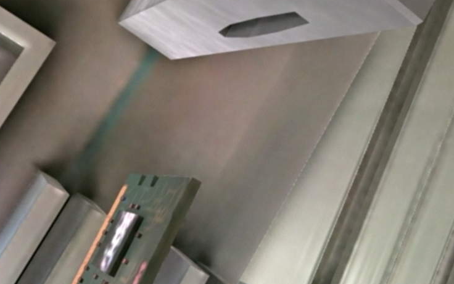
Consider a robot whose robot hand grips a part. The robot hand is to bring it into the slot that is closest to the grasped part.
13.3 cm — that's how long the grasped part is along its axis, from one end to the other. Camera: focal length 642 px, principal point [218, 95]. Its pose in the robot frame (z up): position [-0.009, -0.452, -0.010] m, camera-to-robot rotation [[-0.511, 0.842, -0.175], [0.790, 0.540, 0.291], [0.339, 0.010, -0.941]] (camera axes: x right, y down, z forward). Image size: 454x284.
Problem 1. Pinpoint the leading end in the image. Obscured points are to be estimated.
[160, 176]
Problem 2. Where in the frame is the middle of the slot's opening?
[256, 27]
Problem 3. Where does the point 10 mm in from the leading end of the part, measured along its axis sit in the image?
[130, 235]
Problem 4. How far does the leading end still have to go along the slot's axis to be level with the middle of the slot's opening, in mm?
27.6 mm
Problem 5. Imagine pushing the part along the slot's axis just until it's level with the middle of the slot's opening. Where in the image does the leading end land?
[248, 31]
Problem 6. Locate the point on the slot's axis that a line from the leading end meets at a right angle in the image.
[164, 178]
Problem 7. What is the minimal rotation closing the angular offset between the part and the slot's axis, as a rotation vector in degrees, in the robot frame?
[0, 7, -2]
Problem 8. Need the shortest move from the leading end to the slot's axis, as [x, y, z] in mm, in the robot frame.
[0.0, -0.6, 4.2]
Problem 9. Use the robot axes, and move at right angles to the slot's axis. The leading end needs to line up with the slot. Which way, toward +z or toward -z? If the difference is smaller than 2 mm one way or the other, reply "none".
+z
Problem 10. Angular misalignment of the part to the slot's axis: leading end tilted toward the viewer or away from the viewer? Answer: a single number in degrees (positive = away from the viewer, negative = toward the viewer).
+6.3
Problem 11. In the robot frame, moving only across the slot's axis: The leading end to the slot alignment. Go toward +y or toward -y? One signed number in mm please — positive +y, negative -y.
-0.6
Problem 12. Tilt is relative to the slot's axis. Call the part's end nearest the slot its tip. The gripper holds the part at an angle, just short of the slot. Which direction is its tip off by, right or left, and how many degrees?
Left, 4.4 degrees
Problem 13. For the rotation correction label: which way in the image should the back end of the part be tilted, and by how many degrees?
Left, 4.4°
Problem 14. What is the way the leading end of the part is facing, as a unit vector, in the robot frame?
[-0.99, -0.04, -0.13]
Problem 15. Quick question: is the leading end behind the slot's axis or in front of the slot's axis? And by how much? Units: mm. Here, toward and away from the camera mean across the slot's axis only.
Behind, 4.2 mm
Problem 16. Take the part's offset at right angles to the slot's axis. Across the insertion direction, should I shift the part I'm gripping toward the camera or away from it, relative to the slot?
I should shift it toward the camera.
